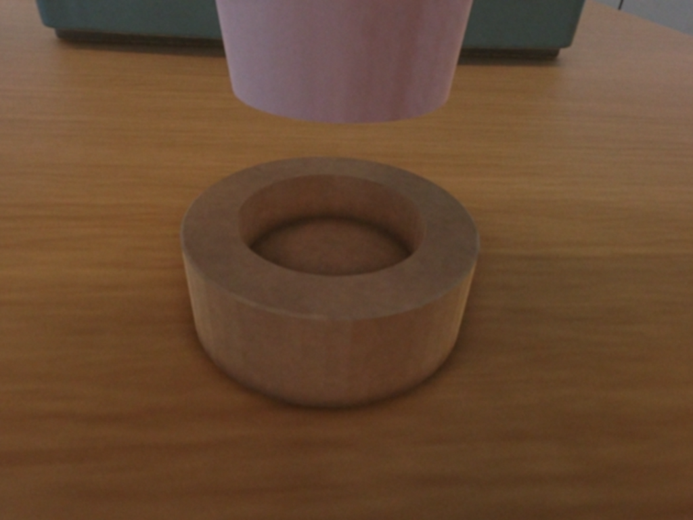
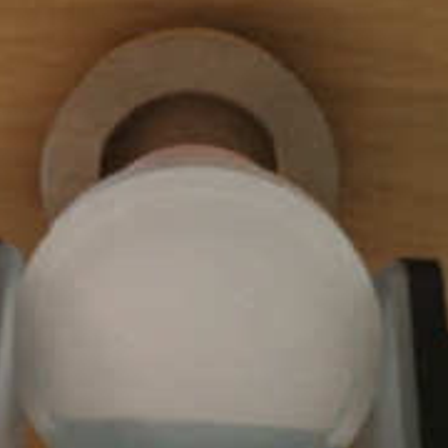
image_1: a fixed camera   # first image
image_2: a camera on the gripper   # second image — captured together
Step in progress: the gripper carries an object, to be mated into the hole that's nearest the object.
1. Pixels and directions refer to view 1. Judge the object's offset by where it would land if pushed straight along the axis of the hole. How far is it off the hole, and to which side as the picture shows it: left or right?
1 mm to the right
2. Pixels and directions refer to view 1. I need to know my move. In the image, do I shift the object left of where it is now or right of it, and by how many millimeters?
Left of it, 1 mm
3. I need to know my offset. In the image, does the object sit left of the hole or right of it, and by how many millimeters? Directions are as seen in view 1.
Right of it, 1 mm
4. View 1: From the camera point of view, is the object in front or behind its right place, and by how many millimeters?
In front, 4 mm
